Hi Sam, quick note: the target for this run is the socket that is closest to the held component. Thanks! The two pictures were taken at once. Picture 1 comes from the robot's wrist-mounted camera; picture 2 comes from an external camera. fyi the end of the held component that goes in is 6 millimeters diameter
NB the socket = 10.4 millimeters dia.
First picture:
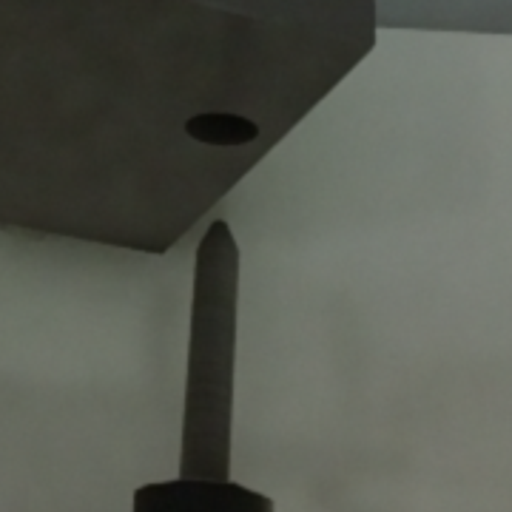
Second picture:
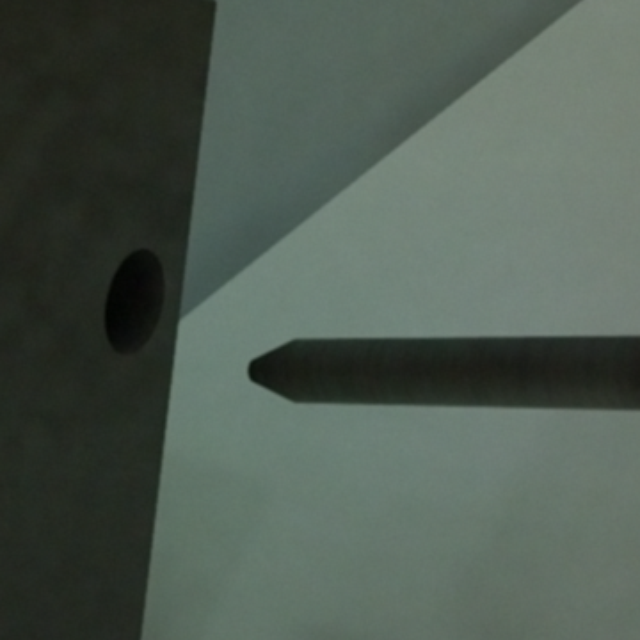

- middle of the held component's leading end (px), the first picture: (219, 222)
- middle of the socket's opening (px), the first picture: (221, 129)
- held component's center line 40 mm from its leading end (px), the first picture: (202, 497)
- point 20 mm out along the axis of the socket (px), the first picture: (211, 264)
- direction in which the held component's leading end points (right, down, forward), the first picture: [0.04, -0.69, 0.72]
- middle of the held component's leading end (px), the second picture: (251, 370)
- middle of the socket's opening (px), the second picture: (135, 302)
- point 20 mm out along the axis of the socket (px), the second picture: (323, 346)
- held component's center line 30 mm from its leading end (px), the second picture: (564, 372)
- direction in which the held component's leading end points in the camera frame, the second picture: [-0.84, -0.02, 0.54]
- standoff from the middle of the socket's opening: 12.2 mm
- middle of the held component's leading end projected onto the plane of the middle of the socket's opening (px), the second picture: (142, 343)
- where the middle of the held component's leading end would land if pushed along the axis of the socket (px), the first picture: (225, 144)
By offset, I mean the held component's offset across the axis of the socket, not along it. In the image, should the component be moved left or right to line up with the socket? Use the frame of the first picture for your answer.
Left
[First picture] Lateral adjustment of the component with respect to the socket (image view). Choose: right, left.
Left
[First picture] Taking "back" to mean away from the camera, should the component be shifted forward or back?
forward
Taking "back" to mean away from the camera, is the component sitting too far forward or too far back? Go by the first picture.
too far back
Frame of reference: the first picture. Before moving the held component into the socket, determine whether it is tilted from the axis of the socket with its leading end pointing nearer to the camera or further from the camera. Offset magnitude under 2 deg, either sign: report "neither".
further
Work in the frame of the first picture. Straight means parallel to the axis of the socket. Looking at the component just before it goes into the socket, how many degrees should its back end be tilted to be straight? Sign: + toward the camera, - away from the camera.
-13.5°
